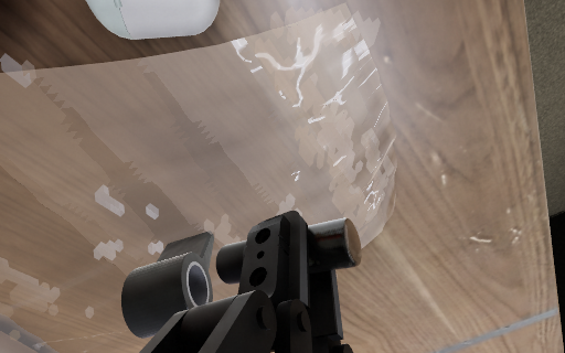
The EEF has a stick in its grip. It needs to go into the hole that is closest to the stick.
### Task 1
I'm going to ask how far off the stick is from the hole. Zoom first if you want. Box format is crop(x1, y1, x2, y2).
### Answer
crop(90, 73, 370, 353)
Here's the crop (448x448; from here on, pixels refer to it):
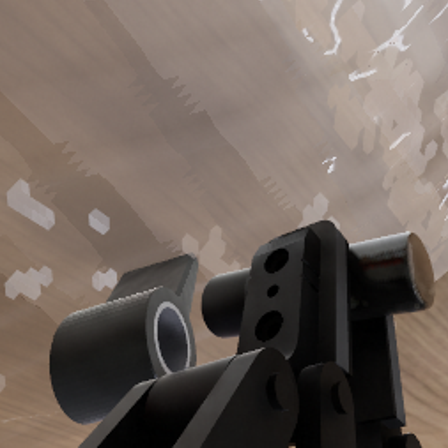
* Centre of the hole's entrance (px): (173, 339)
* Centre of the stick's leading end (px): (221, 306)
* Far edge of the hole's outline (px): (186, 335)
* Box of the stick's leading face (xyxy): [199, 275, 240, 338]
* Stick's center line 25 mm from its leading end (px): (291, 293)
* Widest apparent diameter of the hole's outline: 68 px
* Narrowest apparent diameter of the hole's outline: 29 px
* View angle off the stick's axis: 49°
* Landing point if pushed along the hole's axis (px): (157, 325)
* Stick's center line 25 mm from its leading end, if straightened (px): (302, 282)
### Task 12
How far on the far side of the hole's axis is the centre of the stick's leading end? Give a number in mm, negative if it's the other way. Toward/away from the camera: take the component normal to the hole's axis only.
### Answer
-8.6
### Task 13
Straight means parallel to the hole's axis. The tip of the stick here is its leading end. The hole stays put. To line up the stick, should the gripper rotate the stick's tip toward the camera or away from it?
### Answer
Rotate the tip 22° toward the camera.
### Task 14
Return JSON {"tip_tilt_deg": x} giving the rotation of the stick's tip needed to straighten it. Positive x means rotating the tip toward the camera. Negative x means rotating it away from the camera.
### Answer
{"tip_tilt_deg": 22}
